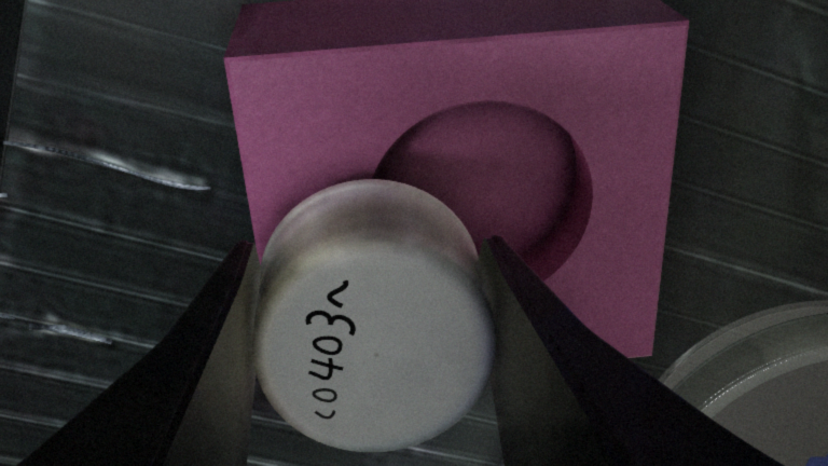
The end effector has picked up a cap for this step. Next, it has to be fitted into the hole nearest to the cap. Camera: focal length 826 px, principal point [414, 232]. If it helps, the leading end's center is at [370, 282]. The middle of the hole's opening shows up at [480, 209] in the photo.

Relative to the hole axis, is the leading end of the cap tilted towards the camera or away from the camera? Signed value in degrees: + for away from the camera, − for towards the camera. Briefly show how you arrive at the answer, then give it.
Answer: Leading end at [370, 282]
20 mm back along its center line: [375, 337]
If it were straight, that would be at [376, 348]
The difference has a component of 11.2 px towards the camera
At about 4.98 px/mm, that's 11.2 / 4.98 = 2.2 mm
Its tail end leans asin(2.2 / 20) = 6° that way, so its leading end points away from the camera
So: 6

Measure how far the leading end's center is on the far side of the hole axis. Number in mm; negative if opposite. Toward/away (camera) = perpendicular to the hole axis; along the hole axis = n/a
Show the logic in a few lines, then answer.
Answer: Leading end at [370, 282], hole at [480, 209]
Gap along the axis ≈ 6.8 mm
Pushed straight in, it lands at [369, 263]
Its miss has a component of 29.9 px away from the camera
Scale that way ≈ 4.57 px/mm
Offset = 29.9 / 4.57 = 6.5 mm
So: 6.5

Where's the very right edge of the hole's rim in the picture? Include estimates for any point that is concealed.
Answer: [592, 185]

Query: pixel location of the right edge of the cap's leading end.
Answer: [478, 259]

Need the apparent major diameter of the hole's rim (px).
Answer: 229 px

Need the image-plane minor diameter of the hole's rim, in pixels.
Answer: 199 px

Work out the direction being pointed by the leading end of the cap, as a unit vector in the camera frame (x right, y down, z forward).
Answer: [-0.08, -0.39, 0.92]

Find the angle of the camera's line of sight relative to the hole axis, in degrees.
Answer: 29°

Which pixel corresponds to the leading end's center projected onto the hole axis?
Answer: [486, 226]
